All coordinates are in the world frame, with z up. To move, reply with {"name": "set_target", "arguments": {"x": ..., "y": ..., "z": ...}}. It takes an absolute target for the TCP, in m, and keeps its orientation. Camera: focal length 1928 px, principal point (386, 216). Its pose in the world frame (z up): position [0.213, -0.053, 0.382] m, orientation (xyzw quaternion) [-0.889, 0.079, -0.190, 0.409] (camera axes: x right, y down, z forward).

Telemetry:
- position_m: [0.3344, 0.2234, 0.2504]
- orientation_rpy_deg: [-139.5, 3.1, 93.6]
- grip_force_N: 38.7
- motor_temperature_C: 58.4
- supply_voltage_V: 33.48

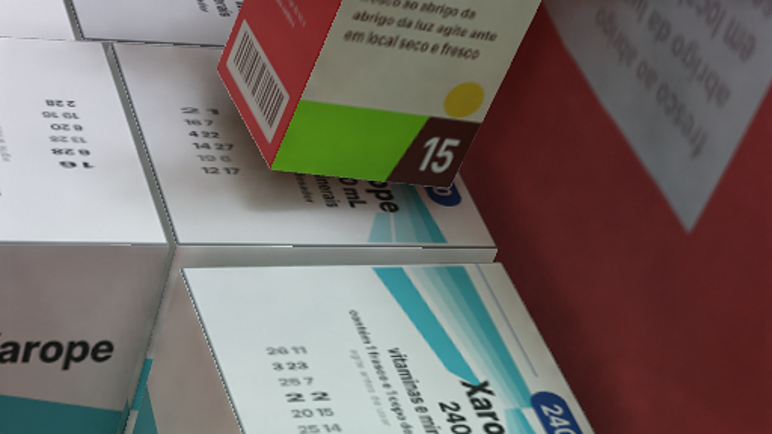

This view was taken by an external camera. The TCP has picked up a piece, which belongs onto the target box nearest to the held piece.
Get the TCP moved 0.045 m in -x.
{"name": "set_target", "arguments": {"x": 0.2894, "y": 0.2234, "z": 0.2504}}
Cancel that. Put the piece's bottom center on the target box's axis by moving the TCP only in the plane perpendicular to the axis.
{"name": "set_target", "arguments": {"x": 0.3308, "y": 0.2278, "z": 0.2504}}
